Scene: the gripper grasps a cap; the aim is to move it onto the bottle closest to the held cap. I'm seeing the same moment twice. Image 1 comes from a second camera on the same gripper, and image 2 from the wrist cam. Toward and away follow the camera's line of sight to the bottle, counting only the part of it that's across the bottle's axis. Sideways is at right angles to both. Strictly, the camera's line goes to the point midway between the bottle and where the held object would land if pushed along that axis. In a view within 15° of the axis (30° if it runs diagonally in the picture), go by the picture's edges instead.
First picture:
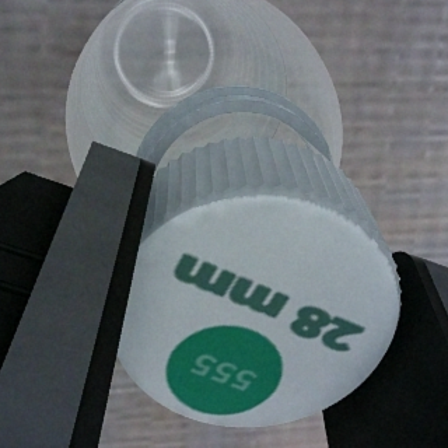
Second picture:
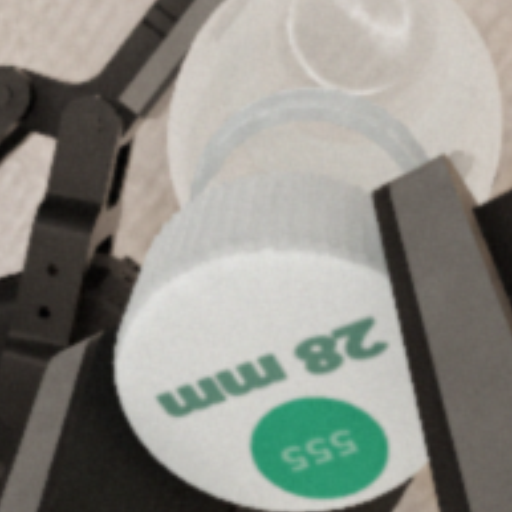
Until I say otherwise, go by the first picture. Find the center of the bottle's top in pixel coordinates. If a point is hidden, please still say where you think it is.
x=254, y=230

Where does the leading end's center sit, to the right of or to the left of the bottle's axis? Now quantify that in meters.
0.002 m left

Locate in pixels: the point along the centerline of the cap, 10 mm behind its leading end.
x=254, y=305

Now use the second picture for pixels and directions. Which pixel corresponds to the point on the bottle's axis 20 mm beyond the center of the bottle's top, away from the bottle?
x=273, y=362

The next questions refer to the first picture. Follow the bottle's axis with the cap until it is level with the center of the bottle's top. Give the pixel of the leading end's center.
x=238, y=239

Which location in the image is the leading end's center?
x=245, y=255

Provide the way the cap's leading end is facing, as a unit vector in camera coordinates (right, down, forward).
[-0.04, -0.44, 0.89]

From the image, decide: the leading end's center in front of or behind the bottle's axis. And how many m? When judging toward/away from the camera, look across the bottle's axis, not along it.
0.000 m

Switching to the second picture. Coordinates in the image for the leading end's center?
x=290, y=305

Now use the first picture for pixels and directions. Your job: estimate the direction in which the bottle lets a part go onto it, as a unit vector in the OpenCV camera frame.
[-0.13, -0.31, 0.94]

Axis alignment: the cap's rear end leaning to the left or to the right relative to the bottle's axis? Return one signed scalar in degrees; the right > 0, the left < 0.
-8

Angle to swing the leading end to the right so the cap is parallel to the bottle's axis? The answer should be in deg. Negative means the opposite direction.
-8

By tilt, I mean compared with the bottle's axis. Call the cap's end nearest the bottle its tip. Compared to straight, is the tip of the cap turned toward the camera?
Yes

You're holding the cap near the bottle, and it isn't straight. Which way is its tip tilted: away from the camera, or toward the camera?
toward

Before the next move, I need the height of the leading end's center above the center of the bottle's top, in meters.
0.005

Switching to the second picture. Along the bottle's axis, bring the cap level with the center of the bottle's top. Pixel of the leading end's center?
x=296, y=284

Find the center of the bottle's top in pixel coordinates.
x=300, y=264

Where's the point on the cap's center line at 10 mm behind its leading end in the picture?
x=284, y=370
